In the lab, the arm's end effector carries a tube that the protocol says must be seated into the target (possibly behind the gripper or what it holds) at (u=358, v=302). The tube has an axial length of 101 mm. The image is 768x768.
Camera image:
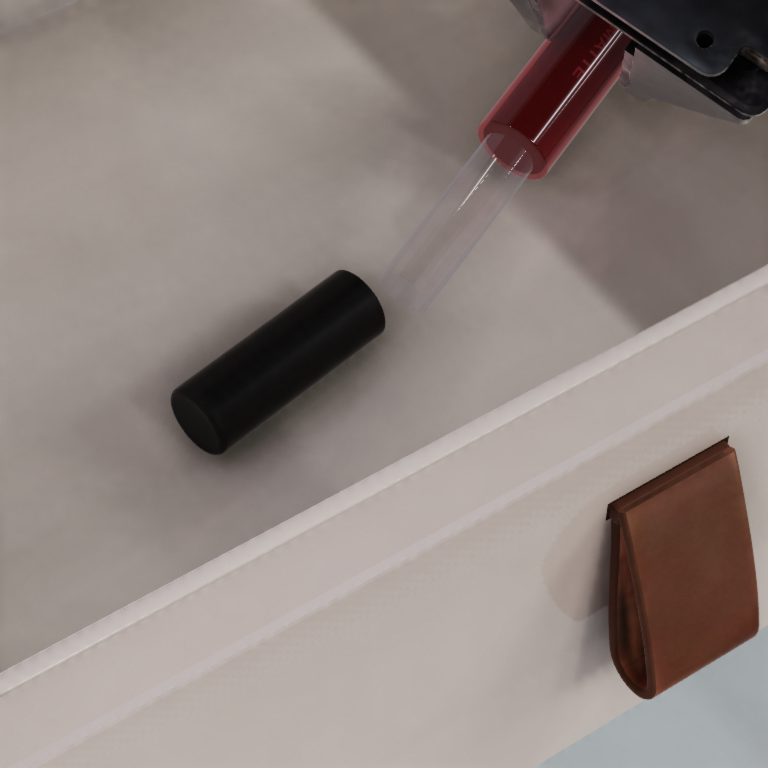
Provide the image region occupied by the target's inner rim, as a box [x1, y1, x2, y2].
[335, 273, 382, 330]

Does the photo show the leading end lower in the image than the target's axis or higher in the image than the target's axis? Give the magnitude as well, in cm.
0.33 cm lower

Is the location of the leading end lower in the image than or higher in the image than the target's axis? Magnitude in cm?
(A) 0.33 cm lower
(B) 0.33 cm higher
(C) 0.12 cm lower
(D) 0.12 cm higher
A

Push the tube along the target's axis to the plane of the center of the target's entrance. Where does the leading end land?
[367, 319]

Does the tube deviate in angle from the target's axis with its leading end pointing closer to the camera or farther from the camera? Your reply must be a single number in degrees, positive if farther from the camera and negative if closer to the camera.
6

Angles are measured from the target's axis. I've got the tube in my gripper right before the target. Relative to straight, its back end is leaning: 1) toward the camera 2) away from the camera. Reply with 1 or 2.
1

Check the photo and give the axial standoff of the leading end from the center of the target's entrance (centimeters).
0.89

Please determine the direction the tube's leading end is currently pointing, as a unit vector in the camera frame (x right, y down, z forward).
[-0.56, 0.75, -0.35]

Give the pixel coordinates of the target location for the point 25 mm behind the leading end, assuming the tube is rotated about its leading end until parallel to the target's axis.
[501, 219]

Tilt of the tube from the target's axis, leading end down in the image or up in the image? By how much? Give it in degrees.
15° down

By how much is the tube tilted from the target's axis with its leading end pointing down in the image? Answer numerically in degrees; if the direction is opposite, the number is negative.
15

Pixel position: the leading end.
[403, 292]

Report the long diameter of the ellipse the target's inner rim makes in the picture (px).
67

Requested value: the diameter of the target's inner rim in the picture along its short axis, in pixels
31

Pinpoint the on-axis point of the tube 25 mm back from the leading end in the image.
[482, 189]
